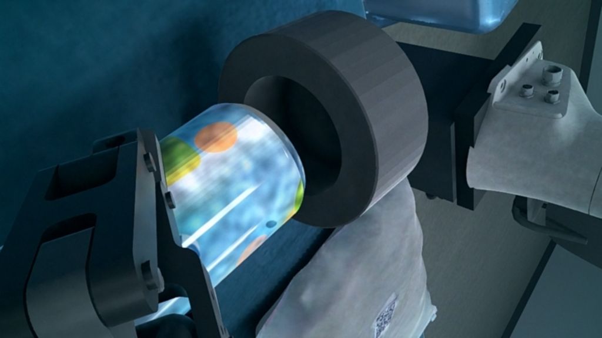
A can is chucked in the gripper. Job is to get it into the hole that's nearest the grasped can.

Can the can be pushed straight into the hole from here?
No. Tilt the can's rear end 6° toward the top of the picture and 7° nearer to the camera, pivoting on its leading end. Shift the can 7.9 mm further from the camera. Then slide it straight in.

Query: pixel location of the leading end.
(262, 153)

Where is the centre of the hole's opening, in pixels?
(288, 138)

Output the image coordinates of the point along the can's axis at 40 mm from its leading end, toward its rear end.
(188, 211)

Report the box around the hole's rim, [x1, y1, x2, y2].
[242, 75, 341, 195]

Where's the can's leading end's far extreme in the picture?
(239, 166)

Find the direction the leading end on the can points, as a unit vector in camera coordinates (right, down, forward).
[0.65, -0.56, 0.52]

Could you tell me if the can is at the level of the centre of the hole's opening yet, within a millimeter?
no

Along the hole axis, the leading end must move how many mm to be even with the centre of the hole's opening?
23.5 mm

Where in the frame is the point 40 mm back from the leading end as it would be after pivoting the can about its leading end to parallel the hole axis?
(186, 199)

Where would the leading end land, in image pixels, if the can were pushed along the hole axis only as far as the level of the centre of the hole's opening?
(298, 131)
